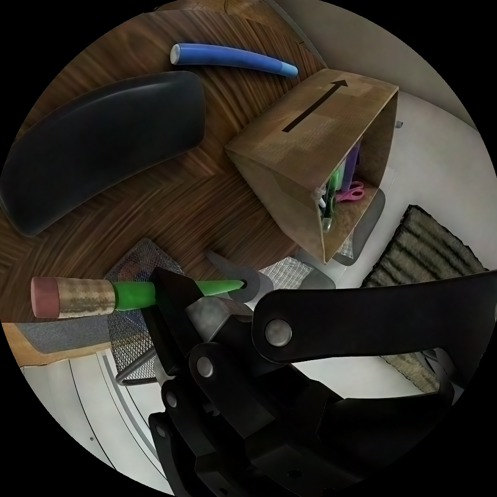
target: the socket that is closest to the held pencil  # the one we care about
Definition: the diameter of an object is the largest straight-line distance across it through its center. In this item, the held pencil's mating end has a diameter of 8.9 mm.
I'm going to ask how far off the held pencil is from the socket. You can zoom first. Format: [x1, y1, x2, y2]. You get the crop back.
[190, 230, 290, 330]
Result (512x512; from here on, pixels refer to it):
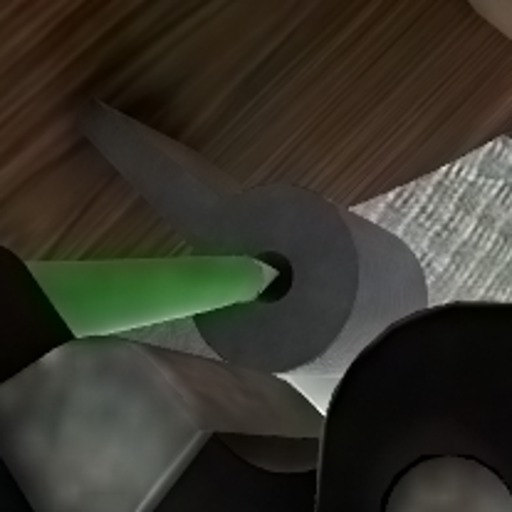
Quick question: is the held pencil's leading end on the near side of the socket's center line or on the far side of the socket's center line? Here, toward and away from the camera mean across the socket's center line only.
near side
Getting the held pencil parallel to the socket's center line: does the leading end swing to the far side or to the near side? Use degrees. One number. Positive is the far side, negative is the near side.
-12.2
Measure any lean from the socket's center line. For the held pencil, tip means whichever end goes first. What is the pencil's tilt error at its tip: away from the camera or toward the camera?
The tip is off by 12.2° away from the camera.
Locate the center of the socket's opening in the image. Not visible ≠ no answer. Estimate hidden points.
(269, 276)
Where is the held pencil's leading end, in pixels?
(275, 273)
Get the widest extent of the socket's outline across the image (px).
53 px
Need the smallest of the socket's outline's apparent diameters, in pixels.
47 px
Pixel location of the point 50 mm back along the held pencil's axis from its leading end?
(196, 284)
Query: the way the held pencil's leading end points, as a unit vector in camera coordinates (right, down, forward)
[0.23, 0.15, 0.96]
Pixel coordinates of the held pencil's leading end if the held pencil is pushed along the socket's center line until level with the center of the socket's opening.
(280, 274)
